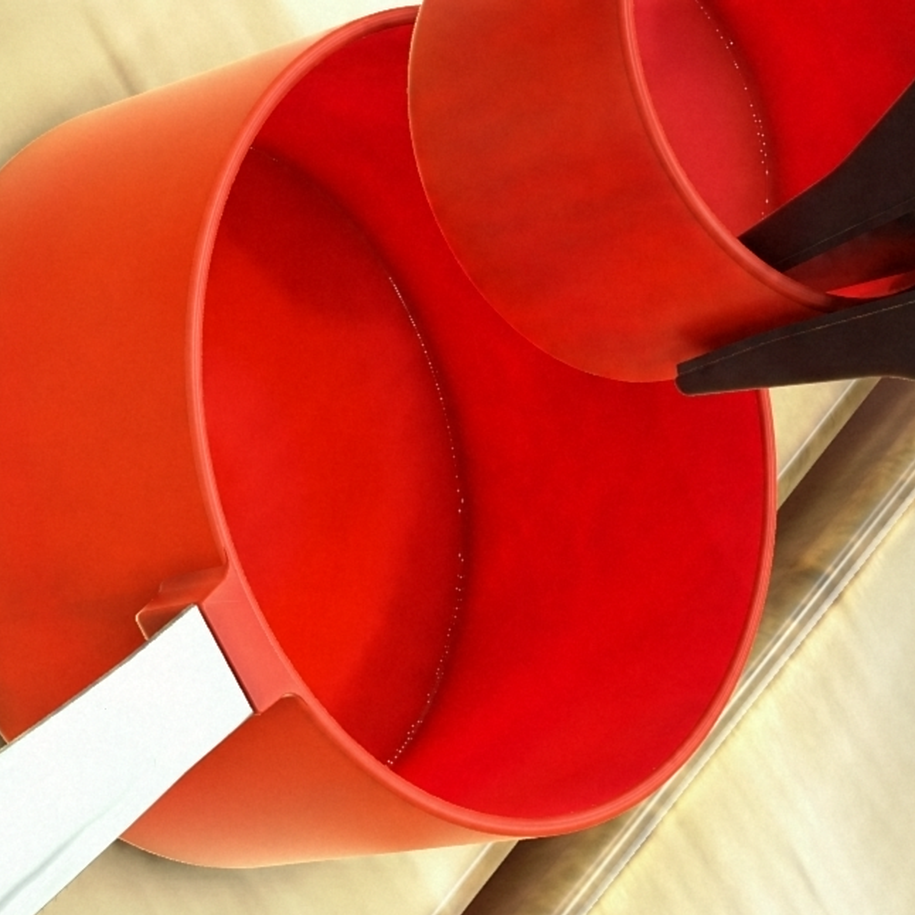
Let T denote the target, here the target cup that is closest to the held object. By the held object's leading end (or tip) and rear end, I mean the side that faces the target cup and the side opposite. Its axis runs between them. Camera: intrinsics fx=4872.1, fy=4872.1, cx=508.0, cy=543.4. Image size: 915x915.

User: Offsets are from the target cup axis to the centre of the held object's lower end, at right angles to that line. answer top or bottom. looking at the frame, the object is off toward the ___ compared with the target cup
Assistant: top
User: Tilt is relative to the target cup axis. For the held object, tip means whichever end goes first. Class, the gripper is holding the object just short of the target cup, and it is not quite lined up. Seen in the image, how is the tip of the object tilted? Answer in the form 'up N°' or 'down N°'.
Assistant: down 4°
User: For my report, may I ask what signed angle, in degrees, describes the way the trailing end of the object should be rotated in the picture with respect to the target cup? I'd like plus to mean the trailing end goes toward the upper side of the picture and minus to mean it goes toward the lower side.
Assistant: -4°
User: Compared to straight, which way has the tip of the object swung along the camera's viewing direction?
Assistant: Away from the camera
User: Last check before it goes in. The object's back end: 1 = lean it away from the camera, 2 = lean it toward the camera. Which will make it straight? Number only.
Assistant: 1
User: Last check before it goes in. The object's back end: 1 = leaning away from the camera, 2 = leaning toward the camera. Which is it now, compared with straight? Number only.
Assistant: 2
